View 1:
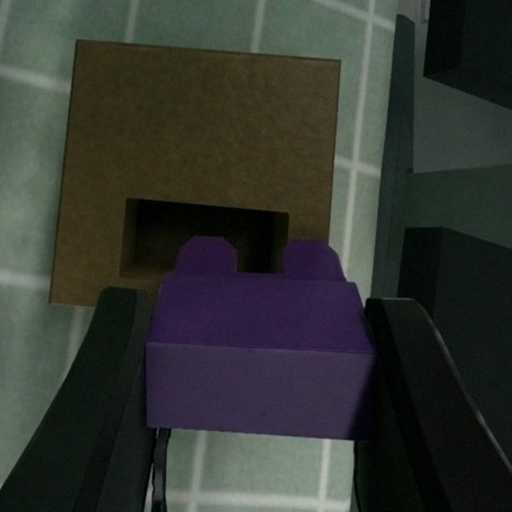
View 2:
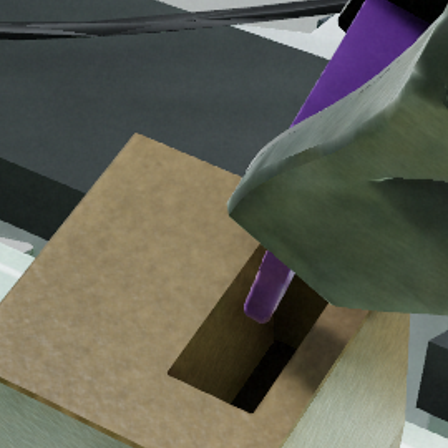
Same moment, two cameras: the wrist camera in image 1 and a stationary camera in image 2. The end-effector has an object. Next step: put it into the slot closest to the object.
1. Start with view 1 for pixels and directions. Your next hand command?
Tilt the object's rear end 4 degrees right and 16 degrees up in the image, pivoting on its leading end. Roll it 4 degrees clockwise, as seen from its rear end. Shift the object 9 mm left. Then push it straight in.
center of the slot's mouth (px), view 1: [203, 245]
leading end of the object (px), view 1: [257, 247]
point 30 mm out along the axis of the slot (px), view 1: [204, 258]
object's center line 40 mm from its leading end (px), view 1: [258, 361]
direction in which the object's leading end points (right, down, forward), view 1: [0.13, -0.18, 0.98]
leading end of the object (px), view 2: [288, 258]
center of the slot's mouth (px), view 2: [261, 319]
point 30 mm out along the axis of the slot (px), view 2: [252, 185]
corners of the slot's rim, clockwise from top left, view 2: [269, 230], [353, 266], [252, 414], [165, 373]
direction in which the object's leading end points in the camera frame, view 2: [-0.16, 0.39, 0.91]
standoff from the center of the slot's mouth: 3 mm
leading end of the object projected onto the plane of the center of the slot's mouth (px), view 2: [289, 272]
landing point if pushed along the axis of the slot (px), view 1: [256, 246]
